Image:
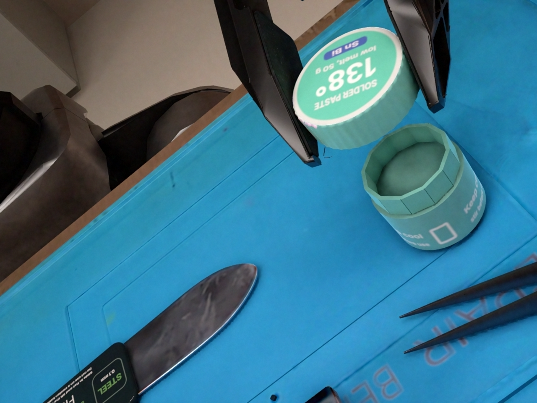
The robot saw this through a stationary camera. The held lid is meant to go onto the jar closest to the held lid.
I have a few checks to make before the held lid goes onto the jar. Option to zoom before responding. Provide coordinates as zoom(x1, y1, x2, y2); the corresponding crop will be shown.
zoom(287, 10, 537, 260)
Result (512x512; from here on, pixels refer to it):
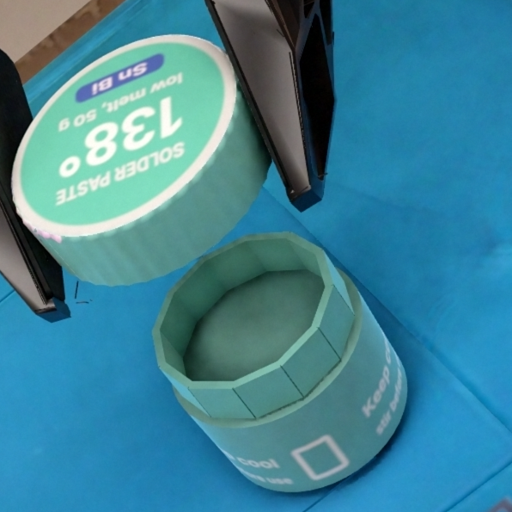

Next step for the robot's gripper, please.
Move the held lid 1.3 mm to the left and 2.4 mm further from the camera. Then slide it straight on.

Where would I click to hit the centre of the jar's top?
(239, 308)

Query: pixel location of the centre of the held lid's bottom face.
(158, 183)

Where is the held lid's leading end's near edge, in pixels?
(209, 252)

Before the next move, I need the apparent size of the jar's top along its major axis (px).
202

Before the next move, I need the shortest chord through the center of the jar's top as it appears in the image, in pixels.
134

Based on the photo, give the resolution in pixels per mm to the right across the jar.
6.2

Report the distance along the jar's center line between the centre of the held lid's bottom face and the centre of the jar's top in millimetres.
32.5 mm

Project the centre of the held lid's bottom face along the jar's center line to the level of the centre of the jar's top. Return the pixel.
(252, 312)

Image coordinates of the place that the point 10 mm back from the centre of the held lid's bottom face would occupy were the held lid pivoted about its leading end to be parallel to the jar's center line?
(126, 139)
